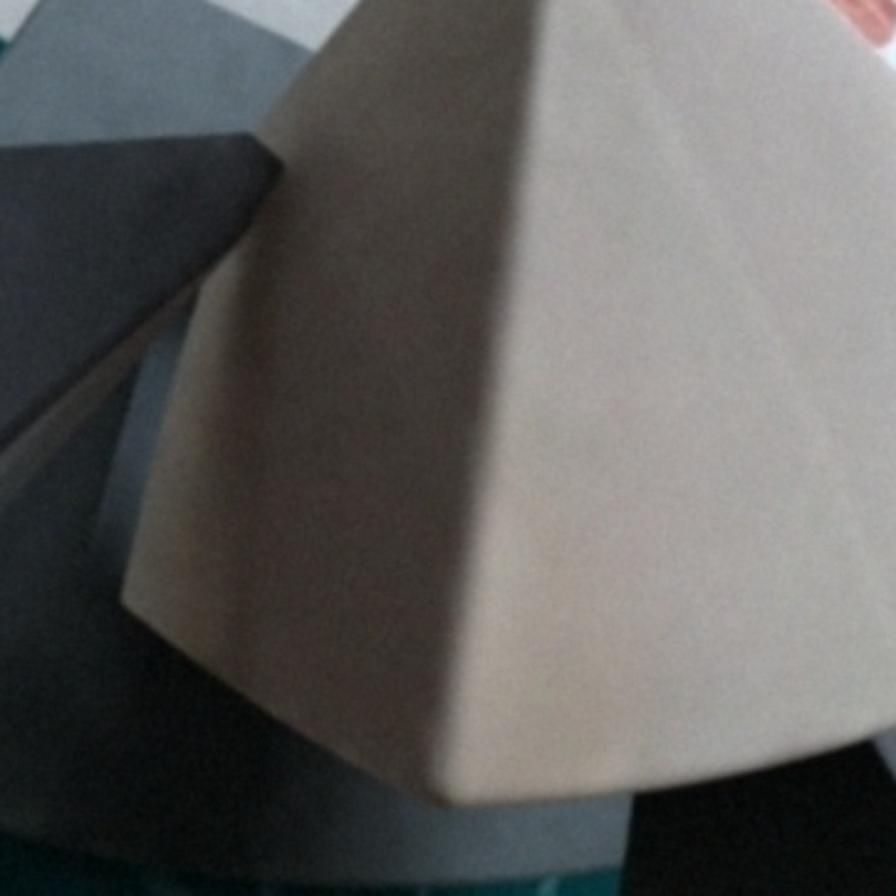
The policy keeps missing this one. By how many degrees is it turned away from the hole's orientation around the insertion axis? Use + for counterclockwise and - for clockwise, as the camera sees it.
2°

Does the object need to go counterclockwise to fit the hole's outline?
No

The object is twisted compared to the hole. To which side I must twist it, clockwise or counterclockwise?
Clockwise

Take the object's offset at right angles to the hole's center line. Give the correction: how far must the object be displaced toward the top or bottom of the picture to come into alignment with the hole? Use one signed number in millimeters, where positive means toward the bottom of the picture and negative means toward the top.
-3.1 mm

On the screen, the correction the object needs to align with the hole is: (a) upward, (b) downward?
(a) upward

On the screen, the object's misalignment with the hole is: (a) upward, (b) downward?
(b) downward

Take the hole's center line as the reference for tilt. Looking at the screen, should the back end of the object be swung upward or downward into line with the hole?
upward
